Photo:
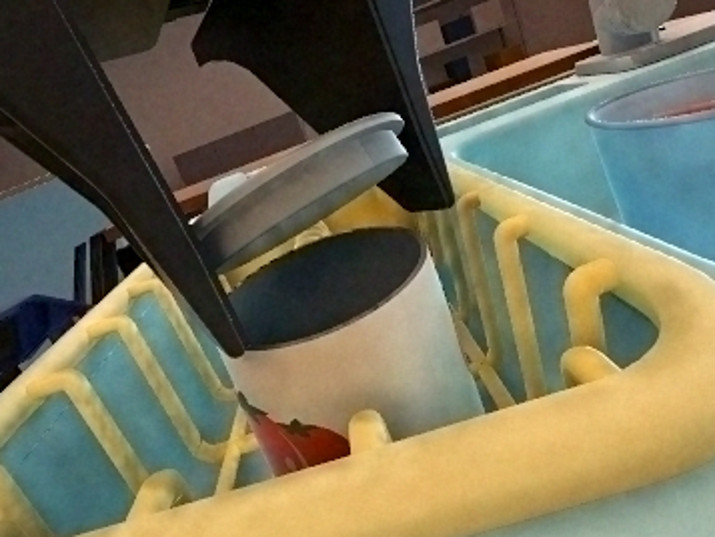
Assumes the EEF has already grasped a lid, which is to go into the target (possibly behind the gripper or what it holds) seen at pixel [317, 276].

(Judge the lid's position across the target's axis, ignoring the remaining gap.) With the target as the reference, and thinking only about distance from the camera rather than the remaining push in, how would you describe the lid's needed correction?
Further from the camera

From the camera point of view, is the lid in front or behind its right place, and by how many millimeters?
In front, 3.5 mm

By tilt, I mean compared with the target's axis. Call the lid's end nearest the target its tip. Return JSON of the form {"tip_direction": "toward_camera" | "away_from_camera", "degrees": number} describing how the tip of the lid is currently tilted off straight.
{"tip_direction": "toward_camera", "degrees": 19.9}

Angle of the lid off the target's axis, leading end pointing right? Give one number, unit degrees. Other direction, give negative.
9.4

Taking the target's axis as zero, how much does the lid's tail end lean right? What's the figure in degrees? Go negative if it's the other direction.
-9.4

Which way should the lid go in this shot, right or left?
It should go left.

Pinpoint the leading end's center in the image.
(313, 217)

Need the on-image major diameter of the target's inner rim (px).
219

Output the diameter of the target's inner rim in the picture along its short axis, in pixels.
90

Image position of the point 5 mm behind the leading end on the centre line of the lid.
(299, 194)

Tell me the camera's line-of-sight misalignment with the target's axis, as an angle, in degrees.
67.2

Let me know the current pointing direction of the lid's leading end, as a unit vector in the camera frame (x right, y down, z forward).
[0.52, 0.84, -0.17]

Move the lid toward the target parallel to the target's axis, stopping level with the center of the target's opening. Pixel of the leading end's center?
(336, 276)
